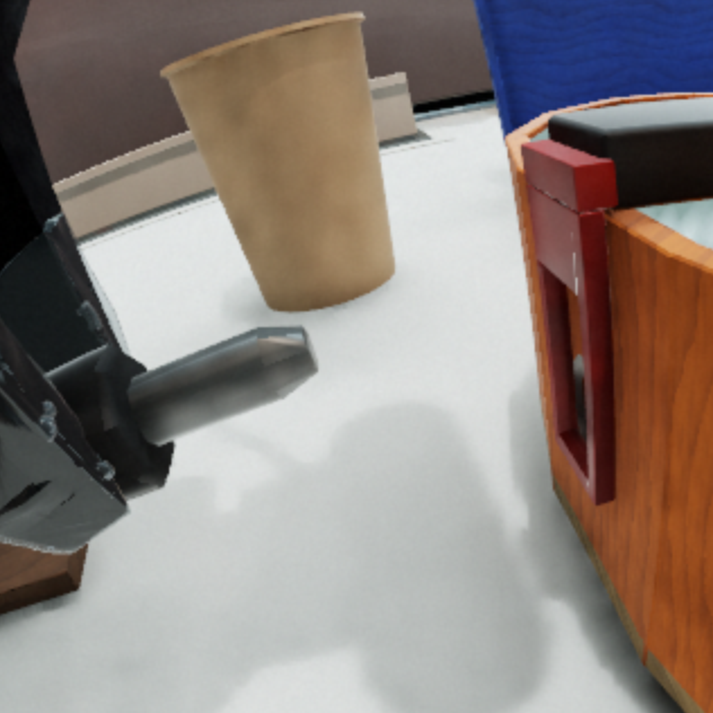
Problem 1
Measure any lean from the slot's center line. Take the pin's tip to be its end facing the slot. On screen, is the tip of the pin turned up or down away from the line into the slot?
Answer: up

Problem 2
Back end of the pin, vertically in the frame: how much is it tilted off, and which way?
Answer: 3.5°, down

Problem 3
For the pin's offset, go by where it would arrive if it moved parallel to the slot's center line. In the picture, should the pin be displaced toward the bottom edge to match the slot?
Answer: Yes

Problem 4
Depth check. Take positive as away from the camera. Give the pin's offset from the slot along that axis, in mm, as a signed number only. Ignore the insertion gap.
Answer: -6

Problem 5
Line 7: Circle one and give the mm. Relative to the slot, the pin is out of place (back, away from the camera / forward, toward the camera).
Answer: Forward, toward the camera, 6 mm

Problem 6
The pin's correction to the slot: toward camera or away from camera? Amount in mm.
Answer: Away from camera, 6 mm.
